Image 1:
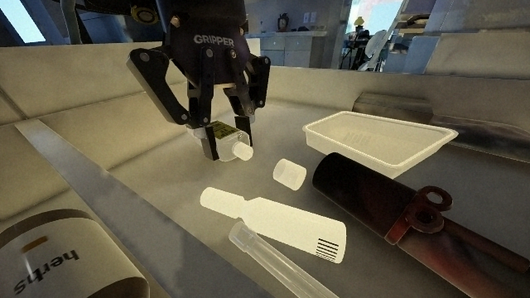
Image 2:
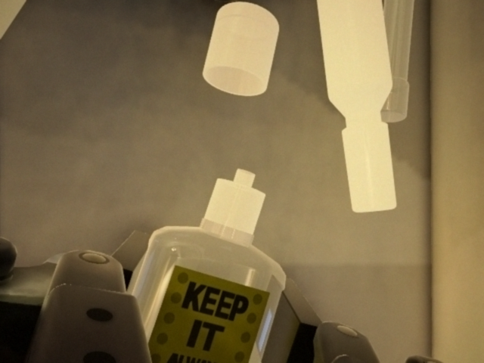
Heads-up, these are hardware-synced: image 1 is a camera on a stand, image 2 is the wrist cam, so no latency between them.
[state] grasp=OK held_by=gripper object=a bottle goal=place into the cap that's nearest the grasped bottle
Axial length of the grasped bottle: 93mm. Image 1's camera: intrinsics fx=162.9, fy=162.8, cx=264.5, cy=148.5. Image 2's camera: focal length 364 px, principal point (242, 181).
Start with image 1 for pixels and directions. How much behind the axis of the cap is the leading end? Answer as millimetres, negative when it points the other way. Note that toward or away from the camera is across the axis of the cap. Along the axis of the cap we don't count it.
-12
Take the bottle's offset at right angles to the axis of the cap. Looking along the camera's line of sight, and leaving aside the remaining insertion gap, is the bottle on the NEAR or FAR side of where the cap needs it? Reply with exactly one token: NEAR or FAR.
NEAR
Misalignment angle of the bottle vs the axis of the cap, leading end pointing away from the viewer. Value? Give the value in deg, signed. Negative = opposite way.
-6
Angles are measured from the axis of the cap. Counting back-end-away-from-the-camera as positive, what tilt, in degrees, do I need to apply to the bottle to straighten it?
-6 degrees
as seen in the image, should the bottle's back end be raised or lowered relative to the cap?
it should be lowered.
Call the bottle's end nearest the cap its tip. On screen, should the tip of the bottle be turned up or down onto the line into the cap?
up
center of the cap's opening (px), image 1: (280, 169)
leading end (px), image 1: (250, 155)
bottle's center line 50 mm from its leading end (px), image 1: (224, 140)
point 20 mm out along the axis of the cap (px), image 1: (264, 161)
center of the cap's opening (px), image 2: (234, 81)
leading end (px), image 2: (246, 172)
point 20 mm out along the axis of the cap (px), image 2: (222, 136)
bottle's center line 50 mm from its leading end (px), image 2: (194, 329)
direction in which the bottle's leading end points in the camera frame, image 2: [0.31, -0.94, 0.12]
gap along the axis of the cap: 31 mm
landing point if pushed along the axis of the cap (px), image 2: (265, 81)
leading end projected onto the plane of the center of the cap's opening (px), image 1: (274, 167)
